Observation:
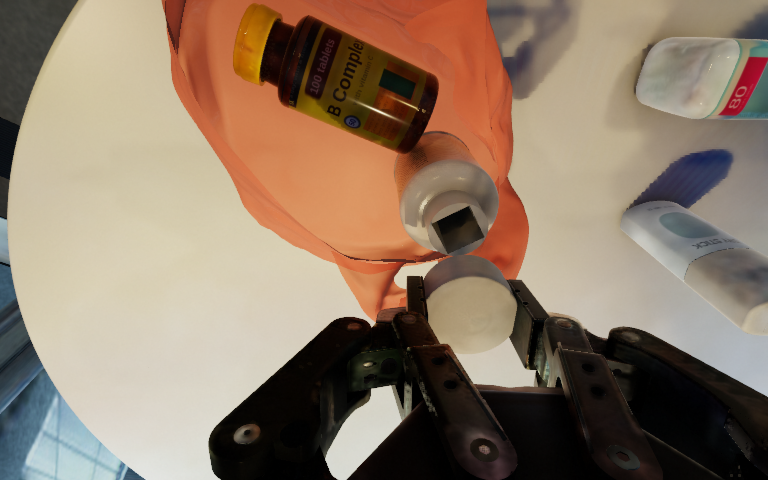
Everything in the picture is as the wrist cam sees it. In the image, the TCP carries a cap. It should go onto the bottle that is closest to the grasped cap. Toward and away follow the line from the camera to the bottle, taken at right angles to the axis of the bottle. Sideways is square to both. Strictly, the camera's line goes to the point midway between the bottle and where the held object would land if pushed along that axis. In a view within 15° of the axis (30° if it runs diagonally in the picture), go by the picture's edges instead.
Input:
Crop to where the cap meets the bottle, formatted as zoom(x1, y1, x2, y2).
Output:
zoom(340, 150, 550, 360)
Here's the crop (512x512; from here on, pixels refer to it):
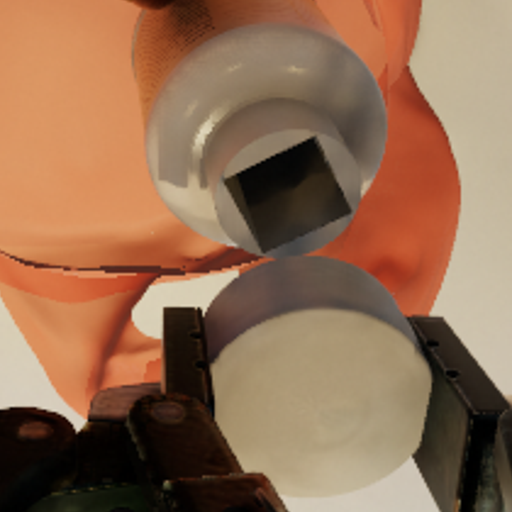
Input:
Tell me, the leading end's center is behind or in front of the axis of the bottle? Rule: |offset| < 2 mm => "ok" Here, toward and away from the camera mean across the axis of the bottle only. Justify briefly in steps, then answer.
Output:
Leading end at (299, 346), bottle at (288, 196)
Gap along the axis ≈ 33.5 mm
Pushed straight on, it lands at (266, 249)
Its miss has a component of 41.4 px away from the viewer
Scale that way ≈ 3.91 px/mm
Offset = 41.4 / 3.91 = 10.6 mm
Answer: Behind
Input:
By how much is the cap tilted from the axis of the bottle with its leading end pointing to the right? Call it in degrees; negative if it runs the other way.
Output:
3
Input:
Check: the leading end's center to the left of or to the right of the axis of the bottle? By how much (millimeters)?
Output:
Left, 8.4 mm
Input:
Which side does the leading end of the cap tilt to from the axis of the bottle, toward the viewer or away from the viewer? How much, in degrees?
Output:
Away, 7°
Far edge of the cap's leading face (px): (330, 423)
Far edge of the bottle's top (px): (309, 253)
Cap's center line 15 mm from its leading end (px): (312, 395)
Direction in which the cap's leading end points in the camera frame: [0.05, -0.43, 0.90]
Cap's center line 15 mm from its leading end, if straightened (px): (319, 401)
